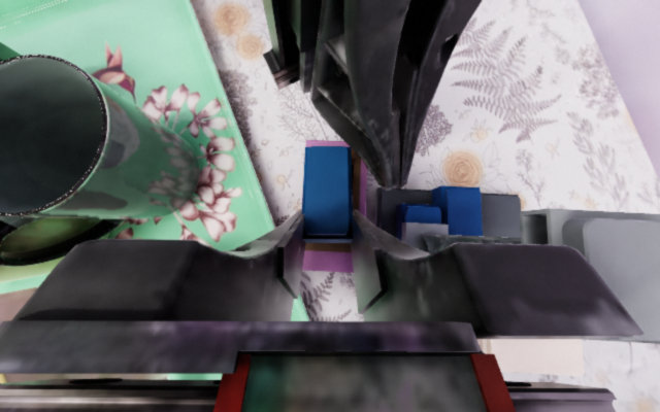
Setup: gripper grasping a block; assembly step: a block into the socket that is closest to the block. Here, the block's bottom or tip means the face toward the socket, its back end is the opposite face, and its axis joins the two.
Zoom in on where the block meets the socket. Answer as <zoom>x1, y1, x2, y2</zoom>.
<zoom>230, 120, 400, 290</zoom>
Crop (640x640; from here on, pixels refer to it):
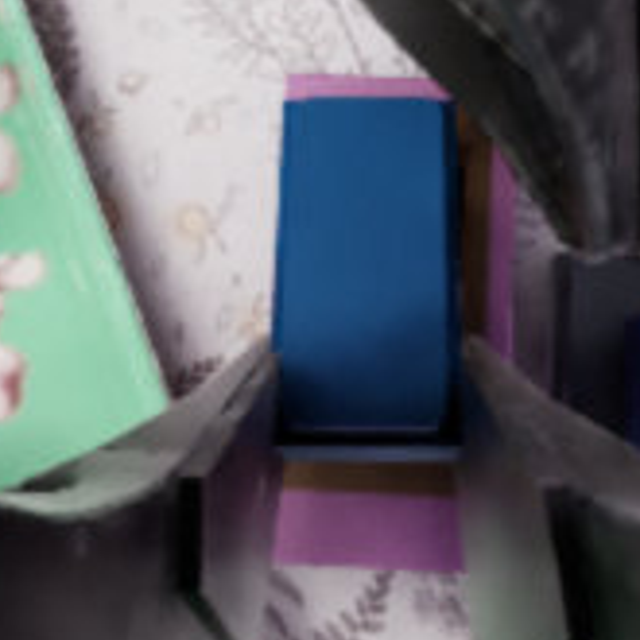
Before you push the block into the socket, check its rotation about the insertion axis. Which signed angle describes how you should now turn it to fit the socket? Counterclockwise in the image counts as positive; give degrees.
-2°
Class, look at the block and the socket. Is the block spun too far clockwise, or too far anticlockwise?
anticlockwise
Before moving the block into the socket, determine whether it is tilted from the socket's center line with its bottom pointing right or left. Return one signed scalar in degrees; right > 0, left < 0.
1
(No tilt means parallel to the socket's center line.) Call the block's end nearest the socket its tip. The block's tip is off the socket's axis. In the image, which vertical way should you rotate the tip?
Up
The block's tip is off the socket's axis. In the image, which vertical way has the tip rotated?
Down
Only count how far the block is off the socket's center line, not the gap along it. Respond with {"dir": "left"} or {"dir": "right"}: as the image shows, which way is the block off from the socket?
{"dir": "left"}
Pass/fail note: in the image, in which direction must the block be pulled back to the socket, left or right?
Right
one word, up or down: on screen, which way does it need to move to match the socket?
up
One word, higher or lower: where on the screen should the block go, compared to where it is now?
higher
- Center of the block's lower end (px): (369,296)
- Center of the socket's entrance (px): (386,293)
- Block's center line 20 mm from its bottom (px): (366,259)
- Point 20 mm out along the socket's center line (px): (387,277)
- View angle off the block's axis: 19°
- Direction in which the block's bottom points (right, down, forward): [0.02, 0.29, 0.96]
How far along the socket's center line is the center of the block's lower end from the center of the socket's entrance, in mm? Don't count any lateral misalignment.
Can't tell exactly from nearly end-on: about 0 to 12 mm. A look from the side would settle it.
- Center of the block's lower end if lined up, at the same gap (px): (387,286)
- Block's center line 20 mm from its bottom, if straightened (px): (368,279)
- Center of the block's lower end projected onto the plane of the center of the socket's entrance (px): (370,303)
